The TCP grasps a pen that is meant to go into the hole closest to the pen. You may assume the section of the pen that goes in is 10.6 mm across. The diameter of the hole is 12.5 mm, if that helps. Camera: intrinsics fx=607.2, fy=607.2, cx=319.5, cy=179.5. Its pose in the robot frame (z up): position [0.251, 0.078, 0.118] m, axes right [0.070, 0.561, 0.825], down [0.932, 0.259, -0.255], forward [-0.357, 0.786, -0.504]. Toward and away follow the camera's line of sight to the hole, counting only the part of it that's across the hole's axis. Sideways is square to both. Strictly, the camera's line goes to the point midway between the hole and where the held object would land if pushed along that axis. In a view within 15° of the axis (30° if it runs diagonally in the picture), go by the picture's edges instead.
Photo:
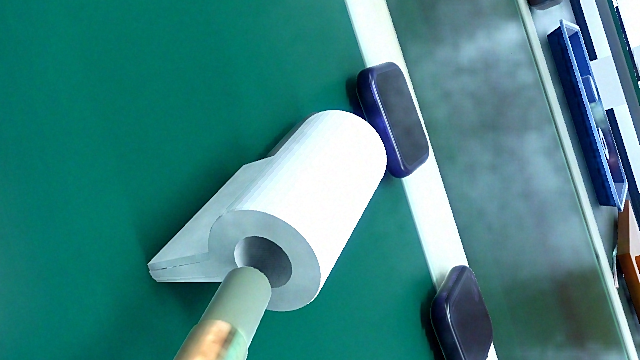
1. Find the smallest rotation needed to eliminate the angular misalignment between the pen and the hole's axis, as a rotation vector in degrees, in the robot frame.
[7, 7, 0]
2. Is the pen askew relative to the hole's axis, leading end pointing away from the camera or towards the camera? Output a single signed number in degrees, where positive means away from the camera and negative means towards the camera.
9.1
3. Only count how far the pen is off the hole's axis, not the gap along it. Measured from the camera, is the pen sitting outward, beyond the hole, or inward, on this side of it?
Outward
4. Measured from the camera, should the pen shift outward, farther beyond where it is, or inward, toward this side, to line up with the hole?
Inward
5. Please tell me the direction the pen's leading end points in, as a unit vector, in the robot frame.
[-0.69, 0.70, -0.18]
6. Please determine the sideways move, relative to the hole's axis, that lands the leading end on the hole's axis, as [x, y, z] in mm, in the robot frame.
[-1.5, -1.5, 2.8]
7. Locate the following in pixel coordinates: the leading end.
x=249, y=284
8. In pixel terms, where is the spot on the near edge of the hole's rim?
x=276, y=243
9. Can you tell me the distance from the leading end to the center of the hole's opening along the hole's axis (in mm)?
3.5 mm
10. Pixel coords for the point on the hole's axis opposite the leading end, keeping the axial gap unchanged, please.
x=255, y=273
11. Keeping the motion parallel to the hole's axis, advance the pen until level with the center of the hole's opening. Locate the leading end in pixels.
x=257, y=273
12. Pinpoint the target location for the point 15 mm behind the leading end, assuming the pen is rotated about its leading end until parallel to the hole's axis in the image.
x=212, y=336
